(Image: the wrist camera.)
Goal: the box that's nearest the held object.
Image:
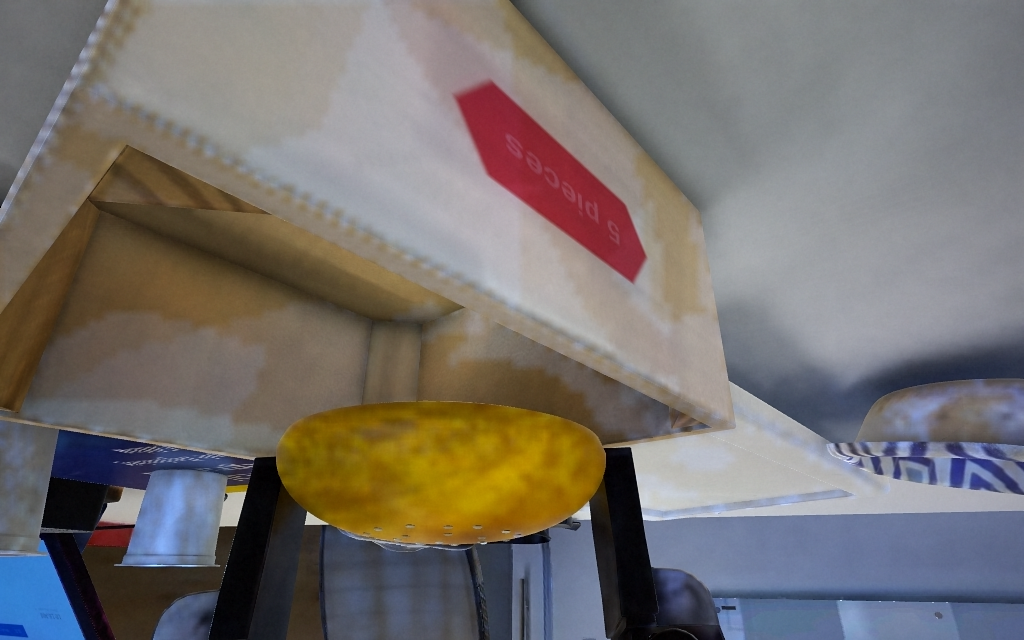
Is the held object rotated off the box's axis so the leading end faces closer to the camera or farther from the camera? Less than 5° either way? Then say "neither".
neither
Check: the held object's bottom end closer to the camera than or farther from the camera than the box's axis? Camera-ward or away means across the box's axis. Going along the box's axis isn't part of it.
Farther
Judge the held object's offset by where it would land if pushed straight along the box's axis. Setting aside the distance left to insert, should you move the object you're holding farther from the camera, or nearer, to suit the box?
Nearer
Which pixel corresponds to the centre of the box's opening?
(339, 415)
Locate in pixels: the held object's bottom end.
(447, 443)
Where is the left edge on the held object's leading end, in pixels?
(286, 435)
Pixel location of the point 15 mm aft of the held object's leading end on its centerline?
(443, 510)
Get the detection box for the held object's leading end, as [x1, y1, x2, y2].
[285, 395, 600, 472]
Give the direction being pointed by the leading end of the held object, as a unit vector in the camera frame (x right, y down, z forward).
[0.00, -0.90, 0.44]
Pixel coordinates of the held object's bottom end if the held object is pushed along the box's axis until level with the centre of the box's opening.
(448, 425)
